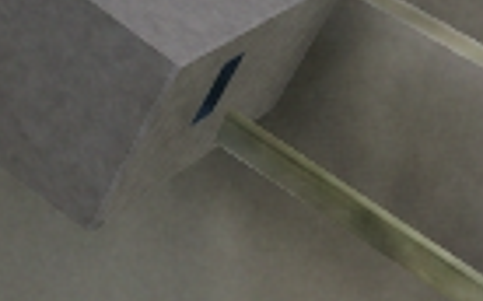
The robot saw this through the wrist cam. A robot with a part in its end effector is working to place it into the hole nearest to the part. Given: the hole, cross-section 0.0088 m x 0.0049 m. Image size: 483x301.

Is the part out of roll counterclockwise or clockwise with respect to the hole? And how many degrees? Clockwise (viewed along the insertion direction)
Can't tell exactly from this view: probably between 5° clockwise and 29° counterclockwise. I'd look again from closer, or from another side.
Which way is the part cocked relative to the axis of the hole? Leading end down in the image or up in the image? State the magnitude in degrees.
Down, 3°
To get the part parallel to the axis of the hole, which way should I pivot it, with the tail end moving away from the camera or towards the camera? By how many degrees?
Towards, 4°
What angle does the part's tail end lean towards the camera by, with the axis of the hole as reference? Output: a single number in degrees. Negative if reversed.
-4
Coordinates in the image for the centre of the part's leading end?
(222, 125)
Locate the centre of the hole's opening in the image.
(217, 88)
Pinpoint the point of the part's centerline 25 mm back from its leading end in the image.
(417, 255)
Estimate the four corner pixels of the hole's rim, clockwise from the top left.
(224, 64), (245, 51), (211, 112), (190, 125)
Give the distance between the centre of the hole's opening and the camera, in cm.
14.8 cm
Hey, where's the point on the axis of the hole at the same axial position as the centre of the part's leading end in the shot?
(242, 107)
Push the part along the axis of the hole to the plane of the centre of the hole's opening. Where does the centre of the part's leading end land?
(197, 106)
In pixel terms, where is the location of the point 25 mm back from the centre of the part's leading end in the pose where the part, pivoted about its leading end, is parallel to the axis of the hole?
(409, 265)
